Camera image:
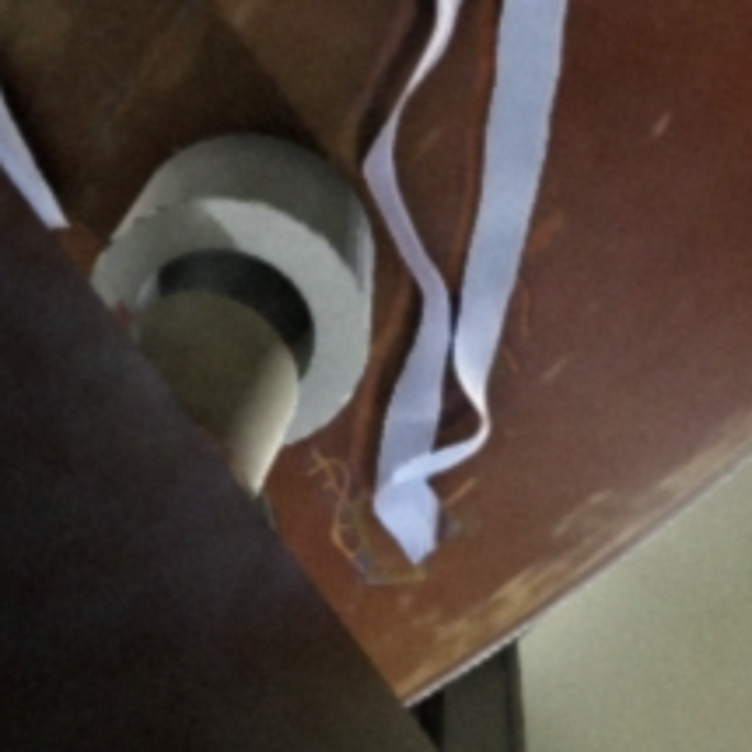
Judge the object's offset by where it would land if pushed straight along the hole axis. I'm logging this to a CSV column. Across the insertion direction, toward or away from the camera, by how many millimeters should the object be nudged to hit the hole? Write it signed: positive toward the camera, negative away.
4.9

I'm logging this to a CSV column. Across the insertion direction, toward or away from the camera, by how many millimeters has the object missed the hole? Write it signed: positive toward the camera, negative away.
-4.9

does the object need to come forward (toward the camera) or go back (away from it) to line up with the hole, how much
forward, 4.9 mm

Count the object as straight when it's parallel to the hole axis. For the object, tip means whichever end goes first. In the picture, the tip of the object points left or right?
right

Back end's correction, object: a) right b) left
a
